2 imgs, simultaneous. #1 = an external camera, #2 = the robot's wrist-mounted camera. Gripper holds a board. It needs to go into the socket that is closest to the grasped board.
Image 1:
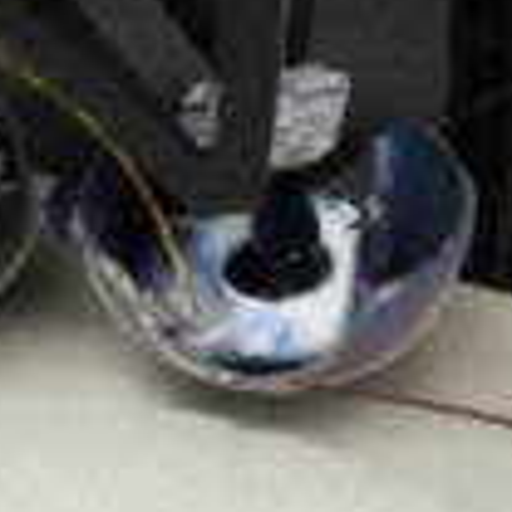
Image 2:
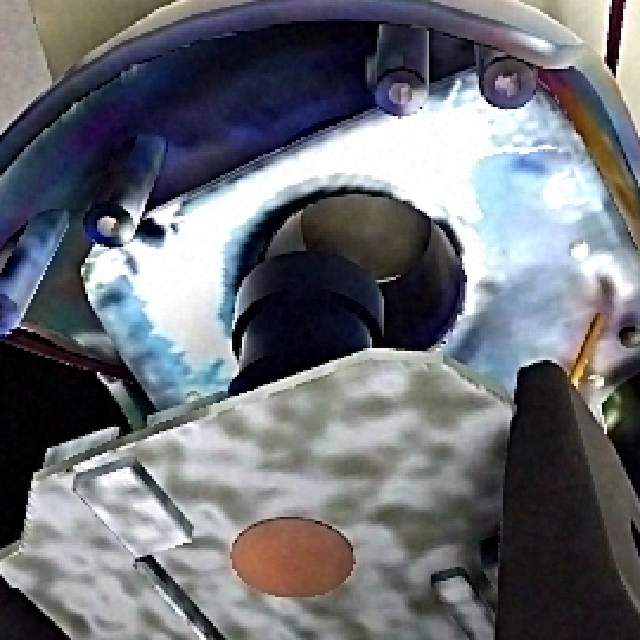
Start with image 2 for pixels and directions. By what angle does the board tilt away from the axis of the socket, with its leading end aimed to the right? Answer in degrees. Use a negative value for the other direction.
-3
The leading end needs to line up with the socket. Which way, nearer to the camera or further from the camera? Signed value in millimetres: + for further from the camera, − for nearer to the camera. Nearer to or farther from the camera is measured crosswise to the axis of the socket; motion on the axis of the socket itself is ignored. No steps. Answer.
0.5
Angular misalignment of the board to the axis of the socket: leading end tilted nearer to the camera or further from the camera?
Nearer
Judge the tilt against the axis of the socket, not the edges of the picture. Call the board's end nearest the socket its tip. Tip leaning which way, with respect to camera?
Toward the camera.
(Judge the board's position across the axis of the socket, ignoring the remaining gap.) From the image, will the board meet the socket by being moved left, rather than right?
No
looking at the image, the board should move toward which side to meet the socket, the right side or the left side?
the right side
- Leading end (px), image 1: [288, 239]
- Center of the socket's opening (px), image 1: [272, 266]
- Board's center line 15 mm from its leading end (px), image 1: [274, 184]
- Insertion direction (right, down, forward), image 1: [0.16, 0.86, 0.49]
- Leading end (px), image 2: [310, 303]
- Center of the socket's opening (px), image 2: [360, 288]
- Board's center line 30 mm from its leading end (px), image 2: [294, 527]
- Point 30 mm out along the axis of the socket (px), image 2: [346, 460]
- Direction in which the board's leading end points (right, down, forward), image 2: [0.02, -0.57, 0.82]
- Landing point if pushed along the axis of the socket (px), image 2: [314, 278]
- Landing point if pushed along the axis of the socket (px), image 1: [289, 256]
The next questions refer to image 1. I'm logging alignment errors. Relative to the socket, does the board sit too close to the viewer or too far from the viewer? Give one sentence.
It sits too far from the viewer.
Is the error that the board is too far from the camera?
Yes
